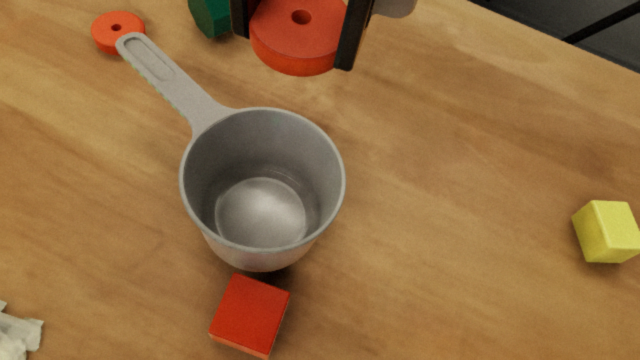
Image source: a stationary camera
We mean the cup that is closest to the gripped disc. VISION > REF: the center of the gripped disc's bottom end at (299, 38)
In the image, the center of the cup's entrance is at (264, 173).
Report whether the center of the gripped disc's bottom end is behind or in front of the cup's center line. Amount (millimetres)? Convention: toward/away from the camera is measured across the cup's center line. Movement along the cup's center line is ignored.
15 mm behind
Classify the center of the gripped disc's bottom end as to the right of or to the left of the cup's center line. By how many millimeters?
8 mm right
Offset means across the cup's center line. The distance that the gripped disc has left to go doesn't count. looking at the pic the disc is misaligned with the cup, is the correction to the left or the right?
to the left
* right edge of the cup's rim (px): (341, 181)
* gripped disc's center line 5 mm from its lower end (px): (300, 28)
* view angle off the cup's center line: 29°
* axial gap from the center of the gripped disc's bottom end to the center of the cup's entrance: 79 mm
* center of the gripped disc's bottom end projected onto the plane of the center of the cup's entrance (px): (283, 150)
